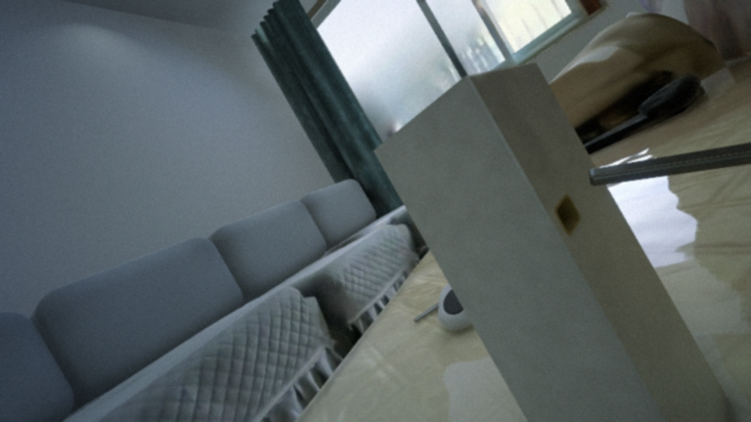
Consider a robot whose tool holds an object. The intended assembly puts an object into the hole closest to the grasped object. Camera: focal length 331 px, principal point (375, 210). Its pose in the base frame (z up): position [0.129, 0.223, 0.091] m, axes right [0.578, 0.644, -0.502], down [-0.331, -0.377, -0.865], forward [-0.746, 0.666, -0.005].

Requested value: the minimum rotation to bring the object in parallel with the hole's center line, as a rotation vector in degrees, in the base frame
[0, -18, -13]
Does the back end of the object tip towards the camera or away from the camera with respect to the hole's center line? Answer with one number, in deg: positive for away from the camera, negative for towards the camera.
17
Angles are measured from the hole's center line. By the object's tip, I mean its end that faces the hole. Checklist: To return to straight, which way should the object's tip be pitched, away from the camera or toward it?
The tip should be pitched 17° away from the camera.
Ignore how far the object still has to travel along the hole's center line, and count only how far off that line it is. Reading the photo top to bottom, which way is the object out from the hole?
Toward the top
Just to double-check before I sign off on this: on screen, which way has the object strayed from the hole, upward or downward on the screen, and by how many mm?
Upward, 6 mm
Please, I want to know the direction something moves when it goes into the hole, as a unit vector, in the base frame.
[-1.00, 0.00, 0.00]
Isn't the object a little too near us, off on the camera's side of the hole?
No
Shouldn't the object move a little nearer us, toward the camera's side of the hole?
Yes
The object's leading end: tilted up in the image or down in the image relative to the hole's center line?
up
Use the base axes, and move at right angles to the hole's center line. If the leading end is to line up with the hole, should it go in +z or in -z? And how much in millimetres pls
4 mm -z
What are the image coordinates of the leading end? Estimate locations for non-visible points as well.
(589, 177)
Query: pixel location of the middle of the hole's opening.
(568, 214)
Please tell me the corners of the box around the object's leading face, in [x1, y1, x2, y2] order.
[588, 169, 590, 186]
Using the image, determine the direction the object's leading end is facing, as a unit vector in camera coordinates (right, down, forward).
[-0.83, 0.13, 0.55]
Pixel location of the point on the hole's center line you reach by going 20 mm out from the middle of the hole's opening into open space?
(690, 174)
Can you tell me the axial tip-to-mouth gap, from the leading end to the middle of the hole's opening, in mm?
5
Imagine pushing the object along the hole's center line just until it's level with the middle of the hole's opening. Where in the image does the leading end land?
(563, 187)
